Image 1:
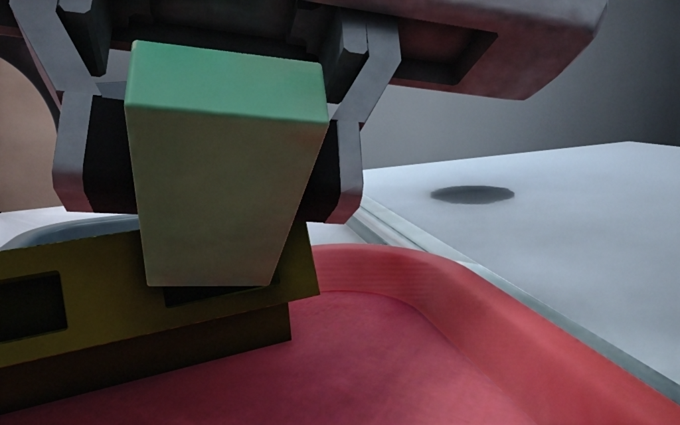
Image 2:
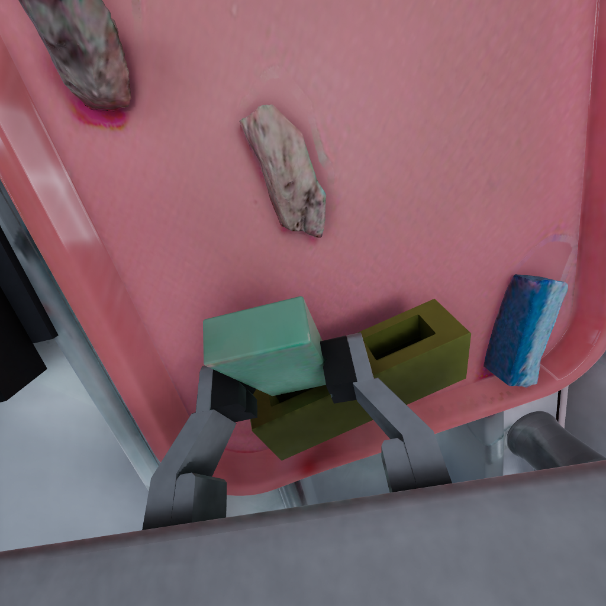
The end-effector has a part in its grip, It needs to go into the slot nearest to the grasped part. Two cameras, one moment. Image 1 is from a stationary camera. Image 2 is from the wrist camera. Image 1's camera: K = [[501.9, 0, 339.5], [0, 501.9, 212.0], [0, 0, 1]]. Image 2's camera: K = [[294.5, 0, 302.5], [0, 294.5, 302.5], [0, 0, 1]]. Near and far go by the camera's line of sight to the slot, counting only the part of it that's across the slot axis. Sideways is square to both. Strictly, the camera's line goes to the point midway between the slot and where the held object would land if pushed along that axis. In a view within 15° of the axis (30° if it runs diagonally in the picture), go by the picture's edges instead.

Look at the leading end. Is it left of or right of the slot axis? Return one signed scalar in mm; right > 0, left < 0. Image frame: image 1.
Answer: -3.3

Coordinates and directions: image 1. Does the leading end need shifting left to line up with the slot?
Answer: No

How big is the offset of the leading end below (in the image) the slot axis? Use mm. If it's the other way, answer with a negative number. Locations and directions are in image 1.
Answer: -1.4

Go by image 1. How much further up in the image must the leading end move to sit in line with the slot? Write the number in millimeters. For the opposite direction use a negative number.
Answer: -1.4

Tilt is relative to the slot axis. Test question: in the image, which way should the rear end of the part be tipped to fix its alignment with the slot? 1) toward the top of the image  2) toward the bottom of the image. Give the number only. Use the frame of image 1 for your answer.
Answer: 2

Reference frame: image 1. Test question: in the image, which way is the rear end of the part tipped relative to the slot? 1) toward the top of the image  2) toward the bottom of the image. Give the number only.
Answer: 1

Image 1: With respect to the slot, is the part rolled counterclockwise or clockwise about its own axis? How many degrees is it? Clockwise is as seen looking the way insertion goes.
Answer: Clockwise, 12°

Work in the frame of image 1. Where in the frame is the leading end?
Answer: (210, 262)

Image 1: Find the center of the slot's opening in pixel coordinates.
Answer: (221, 269)

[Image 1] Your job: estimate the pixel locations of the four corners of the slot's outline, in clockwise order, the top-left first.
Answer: (156, 252), (271, 232), (280, 284), (166, 309)

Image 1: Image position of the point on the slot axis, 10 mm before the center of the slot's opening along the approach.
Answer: (226, 267)

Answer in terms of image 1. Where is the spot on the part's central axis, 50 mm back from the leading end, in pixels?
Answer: (226, 133)

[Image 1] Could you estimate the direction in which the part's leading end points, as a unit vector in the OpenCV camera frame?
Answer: [-0.26, 0.51, 0.82]

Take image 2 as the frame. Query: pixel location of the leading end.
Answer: (300, 375)

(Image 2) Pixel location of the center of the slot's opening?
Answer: (297, 381)

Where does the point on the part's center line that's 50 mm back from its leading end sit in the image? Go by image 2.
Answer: (267, 342)

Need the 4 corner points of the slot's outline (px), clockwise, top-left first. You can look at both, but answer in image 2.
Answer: (265, 381), (321, 356), (331, 380), (271, 407)

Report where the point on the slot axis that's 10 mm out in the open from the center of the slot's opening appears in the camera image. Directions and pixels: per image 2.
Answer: (290, 369)

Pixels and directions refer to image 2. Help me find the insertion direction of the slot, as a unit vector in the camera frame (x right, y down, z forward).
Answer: [0.30, 0.70, 0.65]

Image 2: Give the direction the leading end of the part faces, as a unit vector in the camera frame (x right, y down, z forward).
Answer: [0.19, 0.41, 0.89]

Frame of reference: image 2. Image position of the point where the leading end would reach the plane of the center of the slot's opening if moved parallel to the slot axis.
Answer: (304, 381)

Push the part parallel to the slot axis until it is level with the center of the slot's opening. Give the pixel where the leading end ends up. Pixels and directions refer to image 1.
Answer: (208, 263)

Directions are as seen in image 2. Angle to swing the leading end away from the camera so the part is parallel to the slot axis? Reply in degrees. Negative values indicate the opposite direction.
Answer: -22

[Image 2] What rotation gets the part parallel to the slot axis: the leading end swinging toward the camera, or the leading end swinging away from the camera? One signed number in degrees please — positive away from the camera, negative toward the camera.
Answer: -22

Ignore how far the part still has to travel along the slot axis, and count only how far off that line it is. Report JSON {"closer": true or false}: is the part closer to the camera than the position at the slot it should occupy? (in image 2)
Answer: {"closer": true}

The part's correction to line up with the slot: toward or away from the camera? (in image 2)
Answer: Away
